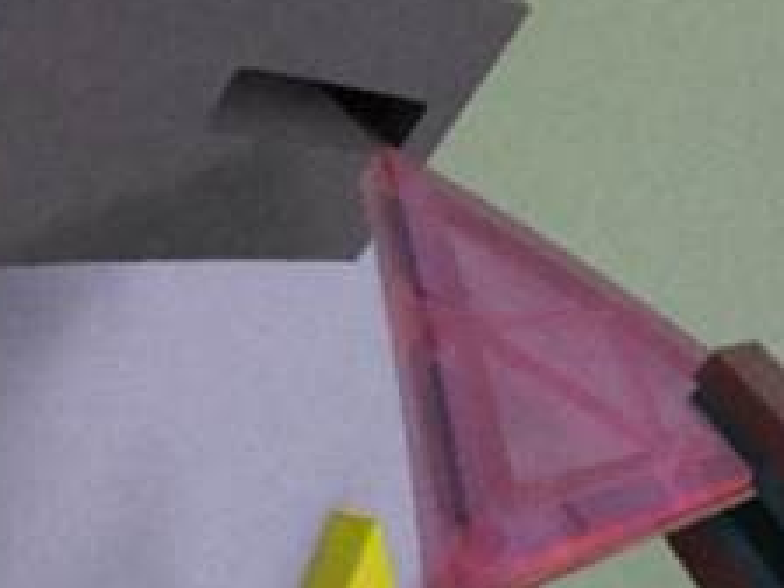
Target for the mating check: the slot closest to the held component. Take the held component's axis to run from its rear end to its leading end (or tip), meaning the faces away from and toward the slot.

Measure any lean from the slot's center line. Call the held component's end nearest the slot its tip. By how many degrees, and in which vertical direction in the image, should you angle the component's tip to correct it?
3° up

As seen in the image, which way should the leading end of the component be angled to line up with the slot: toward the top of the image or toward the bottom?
top

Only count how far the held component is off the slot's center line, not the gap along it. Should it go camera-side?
No.

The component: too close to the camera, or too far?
Too close

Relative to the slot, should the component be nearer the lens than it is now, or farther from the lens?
Farther
